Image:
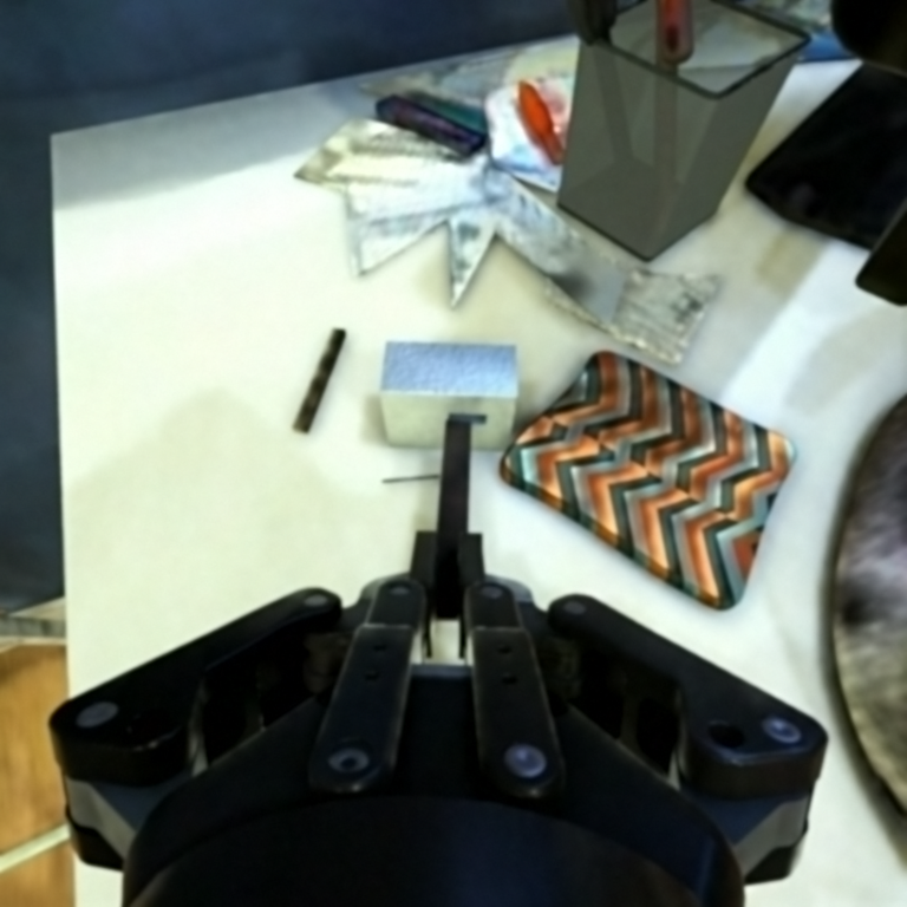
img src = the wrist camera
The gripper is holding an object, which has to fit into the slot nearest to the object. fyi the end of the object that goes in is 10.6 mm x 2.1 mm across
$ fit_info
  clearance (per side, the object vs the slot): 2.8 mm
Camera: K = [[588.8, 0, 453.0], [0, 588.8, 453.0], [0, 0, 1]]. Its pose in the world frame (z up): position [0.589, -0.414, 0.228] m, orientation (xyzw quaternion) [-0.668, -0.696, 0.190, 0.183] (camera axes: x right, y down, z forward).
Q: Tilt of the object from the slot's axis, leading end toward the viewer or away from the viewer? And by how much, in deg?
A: away, 11°
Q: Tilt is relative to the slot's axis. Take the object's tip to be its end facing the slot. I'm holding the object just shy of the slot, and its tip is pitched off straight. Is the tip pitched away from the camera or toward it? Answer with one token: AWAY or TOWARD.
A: AWAY
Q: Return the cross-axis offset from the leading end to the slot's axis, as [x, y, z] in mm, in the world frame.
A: [0.0, 3.6, -5.1]
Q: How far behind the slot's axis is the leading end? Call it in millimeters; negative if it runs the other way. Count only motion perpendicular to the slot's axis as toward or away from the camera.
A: -5
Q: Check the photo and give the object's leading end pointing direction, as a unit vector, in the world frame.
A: [-0.98, 0.00, -0.19]
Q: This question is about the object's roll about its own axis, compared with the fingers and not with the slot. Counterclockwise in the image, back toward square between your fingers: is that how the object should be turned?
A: Yes
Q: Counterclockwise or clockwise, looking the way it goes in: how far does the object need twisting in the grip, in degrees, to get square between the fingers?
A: counterclockwise, 11 degrees
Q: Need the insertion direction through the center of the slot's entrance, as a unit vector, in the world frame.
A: [-1.00, 0.00, 0.00]
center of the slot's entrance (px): (467, 419)
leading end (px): (458, 422)
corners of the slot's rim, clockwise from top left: (447, 413), (487, 414), (486, 425), (447, 423)
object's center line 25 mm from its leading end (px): (456, 469)
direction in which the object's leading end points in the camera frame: [0.04, -0.75, 0.66]
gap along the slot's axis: 5 mm
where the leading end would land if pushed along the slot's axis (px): (458, 411)
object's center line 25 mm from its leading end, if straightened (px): (456, 476)
